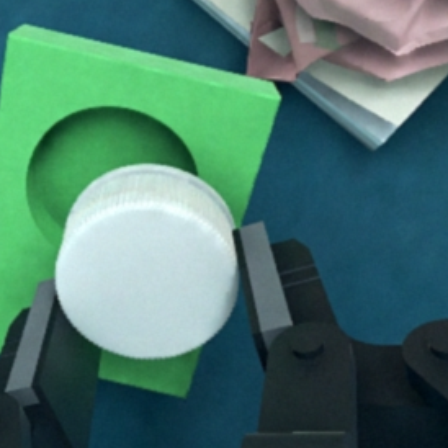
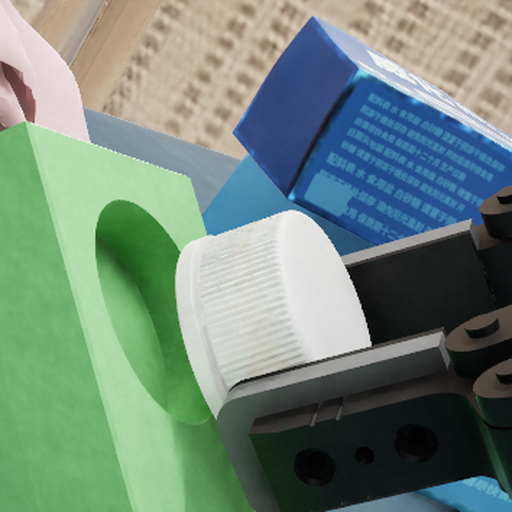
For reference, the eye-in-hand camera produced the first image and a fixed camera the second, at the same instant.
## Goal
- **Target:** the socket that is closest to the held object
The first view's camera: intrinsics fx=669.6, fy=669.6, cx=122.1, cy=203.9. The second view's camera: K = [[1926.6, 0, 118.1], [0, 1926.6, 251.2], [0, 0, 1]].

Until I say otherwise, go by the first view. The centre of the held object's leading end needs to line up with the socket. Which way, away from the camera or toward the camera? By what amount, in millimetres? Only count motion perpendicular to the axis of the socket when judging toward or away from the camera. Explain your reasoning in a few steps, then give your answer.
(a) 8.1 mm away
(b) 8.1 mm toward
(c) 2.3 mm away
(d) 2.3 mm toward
The first view: leading end at (149, 243), socket at (111, 191)
The second view: leading end at (230, 348), socket at (160, 311)
Let g be the gap along the axis, d the offset away from the first view's camera, and s the offset to the right in the first view
s ≈ 10.4 mm
In the first view it looks 8.7 mm out along the axis: 0.38 g + 0.92 d - 0.09 s = 8.7
In the second view it looks 8.5 mm out along the axis: 0.92 g - 0.08 d + 0.38 s = 8.5
Solving: g = 5.7 mm, d = 8.1 mm
=> b
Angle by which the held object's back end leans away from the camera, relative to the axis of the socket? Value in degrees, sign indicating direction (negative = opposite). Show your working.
If it were straight, the held object would be seen about 26° from end-on
It's seen about 28° from end-on
Its back end leans 28 - 26 = 2° away from the camera, so its leading end points toward the camera
=> +2
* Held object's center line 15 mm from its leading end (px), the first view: (146, 278)
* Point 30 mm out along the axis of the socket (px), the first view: (94, 251)
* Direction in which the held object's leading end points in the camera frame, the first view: [0.08, -0.42, 0.91]
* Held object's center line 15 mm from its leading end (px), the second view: (311, 321)
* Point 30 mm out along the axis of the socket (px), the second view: (323, 246)
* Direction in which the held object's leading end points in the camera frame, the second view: [-0.86, 0.32, 0.39]
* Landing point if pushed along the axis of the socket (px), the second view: (201, 359)
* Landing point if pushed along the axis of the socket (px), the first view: (150, 232)
